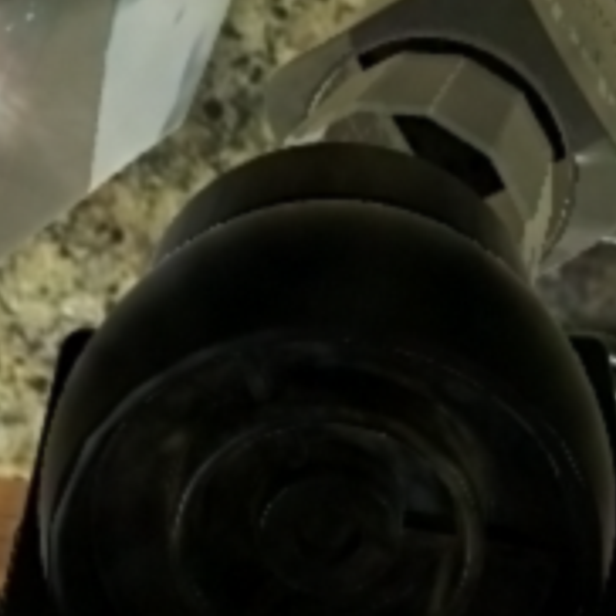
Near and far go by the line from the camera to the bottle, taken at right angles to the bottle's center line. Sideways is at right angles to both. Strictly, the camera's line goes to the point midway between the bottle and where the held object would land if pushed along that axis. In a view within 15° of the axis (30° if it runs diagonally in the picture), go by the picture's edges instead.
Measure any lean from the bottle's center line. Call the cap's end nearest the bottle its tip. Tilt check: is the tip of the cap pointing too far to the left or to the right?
left

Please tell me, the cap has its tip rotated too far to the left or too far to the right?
Too far to the left.

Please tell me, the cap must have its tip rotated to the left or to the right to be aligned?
To the right.
